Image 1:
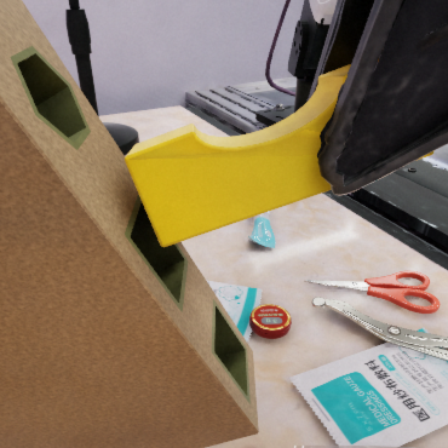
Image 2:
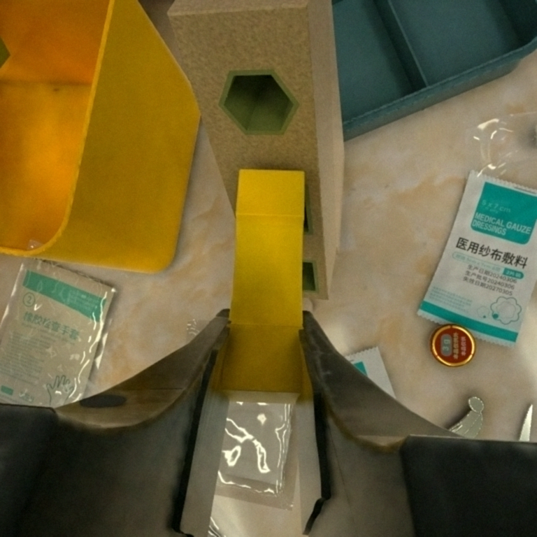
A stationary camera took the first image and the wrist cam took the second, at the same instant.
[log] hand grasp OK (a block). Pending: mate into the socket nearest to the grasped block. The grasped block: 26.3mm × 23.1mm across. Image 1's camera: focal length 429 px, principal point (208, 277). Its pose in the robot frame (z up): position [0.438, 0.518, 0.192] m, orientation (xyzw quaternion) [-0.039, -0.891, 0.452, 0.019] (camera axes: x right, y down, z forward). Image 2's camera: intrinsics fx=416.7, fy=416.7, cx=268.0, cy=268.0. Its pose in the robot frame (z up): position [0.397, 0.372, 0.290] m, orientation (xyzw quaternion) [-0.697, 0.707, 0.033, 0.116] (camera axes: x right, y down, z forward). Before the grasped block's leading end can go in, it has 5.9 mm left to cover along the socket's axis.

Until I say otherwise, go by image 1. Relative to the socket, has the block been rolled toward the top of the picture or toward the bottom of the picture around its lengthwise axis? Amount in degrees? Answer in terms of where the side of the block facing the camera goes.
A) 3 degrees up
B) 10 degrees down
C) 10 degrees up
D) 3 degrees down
C
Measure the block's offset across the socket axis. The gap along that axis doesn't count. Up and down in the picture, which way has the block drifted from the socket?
Up
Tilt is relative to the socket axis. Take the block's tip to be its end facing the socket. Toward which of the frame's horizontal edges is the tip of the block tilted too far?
Toward the top edge
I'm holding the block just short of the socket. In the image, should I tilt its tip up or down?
Down
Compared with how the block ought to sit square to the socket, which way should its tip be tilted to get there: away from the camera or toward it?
Away from the camera
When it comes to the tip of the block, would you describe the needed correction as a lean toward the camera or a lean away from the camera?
Away
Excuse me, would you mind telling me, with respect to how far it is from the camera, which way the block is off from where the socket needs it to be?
Too near the camera
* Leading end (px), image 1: (146, 194)
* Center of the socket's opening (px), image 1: (160, 249)
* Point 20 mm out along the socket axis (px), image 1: (217, 224)
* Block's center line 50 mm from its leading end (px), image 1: (314, 134)
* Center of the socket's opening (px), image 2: (278, 210)
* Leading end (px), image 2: (271, 190)
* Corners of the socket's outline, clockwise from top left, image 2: (245, 186), (303, 188), (308, 232), (257, 228)
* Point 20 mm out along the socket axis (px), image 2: (269, 247)
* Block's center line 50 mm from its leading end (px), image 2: (266, 315)
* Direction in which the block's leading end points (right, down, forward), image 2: [0.04, -0.91, 0.42]
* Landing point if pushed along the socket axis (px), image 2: (274, 179)
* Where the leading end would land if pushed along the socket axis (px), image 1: (129, 203)
